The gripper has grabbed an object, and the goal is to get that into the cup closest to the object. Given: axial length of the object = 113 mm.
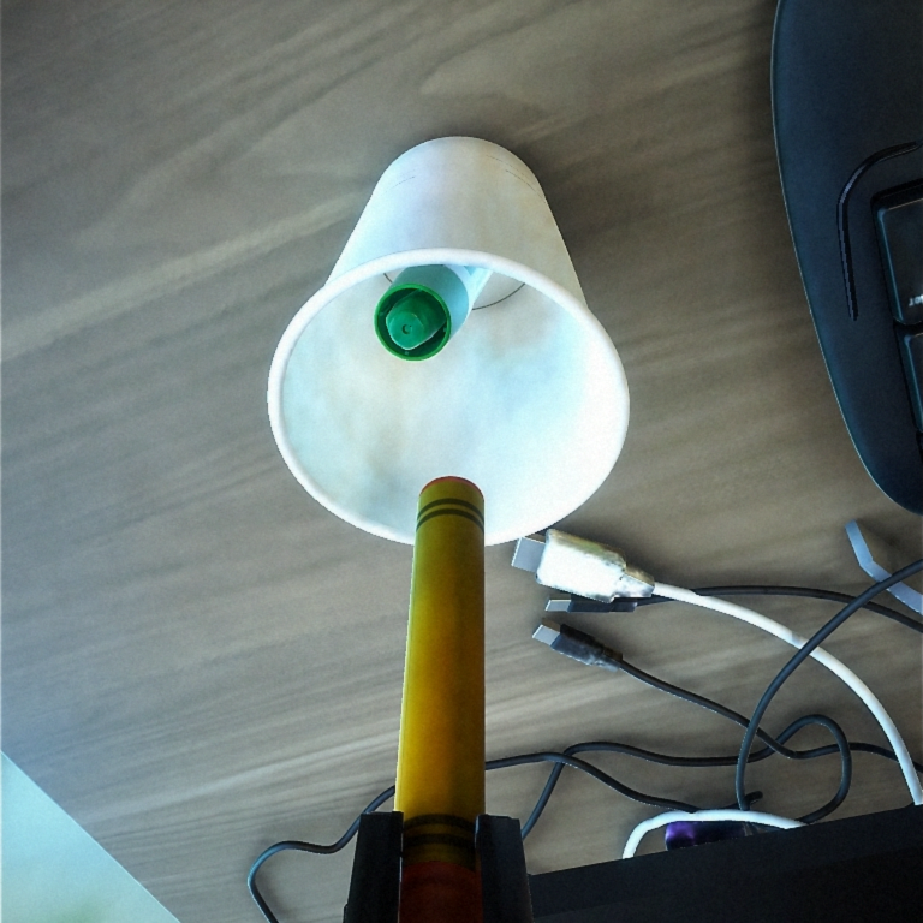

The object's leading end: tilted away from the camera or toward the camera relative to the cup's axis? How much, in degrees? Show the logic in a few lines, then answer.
If it were straight, the object would be seen about 40° from end-on
It's seen about 39° from end-on
Its rear end leans 40 - 39 = 1° toward the camera, so its leading end points away from the camera
Answer: away, 1 deg
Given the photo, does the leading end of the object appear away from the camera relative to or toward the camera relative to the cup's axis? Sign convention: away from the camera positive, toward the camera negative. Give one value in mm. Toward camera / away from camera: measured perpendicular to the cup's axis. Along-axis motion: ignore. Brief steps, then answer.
Leading end at (451, 500), cup at (446, 416)
Gap along the axis ≈ 18.0 mm
Pushed straight in, it lands at (453, 454)
Its miss has a component of 37.2 px away from the camera
Scale that way ≈ 3.22 px/mm
Offset = 37.2 / 3.22 = 11.6 mm
Answer: 11.6
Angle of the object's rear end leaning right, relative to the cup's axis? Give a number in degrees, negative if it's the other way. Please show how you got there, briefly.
Leading end at (451, 500)
50 mm back along its center line: (445, 657)
If it were straight, that would be at (445, 660)
The difference has a component of 0.1 px left
At about 4.95 px/mm, that's 0.1 / 4.95 = 0.0 mm
Its rear end leans asin(0.0 / 50) = 0° that way
Answer: 0
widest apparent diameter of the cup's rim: 334 px
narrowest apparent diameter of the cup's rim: 272 px
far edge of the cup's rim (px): (441, 540)
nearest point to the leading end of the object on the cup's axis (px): (444, 462)
